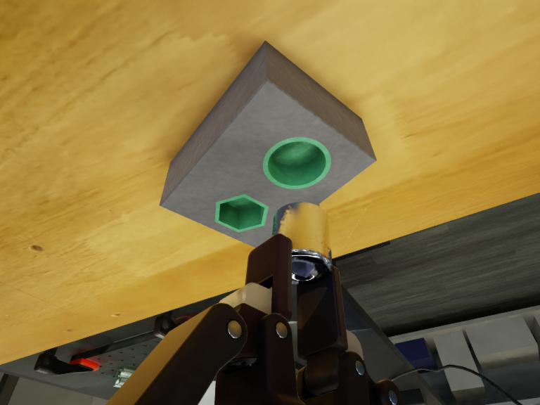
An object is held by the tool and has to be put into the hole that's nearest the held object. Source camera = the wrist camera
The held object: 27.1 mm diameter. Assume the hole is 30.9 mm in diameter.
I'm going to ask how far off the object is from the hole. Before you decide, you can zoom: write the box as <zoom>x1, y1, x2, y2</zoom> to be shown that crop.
<zoom>180, 50, 400, 270</zoom>
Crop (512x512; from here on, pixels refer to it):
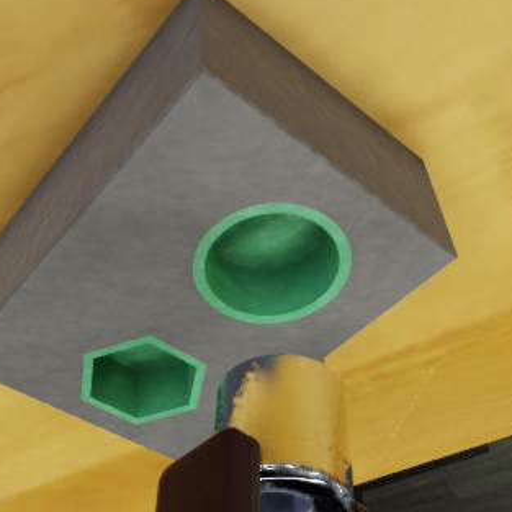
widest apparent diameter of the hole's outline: 136 px
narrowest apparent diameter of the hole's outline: 101 px
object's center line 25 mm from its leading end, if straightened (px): (294, 499)
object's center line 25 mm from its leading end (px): (280, 499)
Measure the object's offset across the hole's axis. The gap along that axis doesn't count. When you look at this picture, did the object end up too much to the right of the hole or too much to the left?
left
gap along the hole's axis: 32 mm
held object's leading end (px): (282, 397)
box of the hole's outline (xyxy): [204, 213, 339, 315]
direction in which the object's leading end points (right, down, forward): [0.08, -0.73, 0.68]
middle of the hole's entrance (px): (271, 267)
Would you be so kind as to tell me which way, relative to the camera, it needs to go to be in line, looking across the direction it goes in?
Toward the camera
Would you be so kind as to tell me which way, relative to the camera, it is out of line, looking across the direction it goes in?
Away from the camera
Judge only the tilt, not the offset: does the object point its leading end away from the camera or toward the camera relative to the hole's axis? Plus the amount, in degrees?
away, 1 degree
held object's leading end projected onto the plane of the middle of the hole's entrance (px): (270, 291)
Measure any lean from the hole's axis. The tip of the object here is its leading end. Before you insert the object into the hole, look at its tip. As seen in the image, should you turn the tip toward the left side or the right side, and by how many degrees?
The left side, 6 degrees
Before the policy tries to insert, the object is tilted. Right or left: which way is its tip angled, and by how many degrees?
Right, 6 degrees
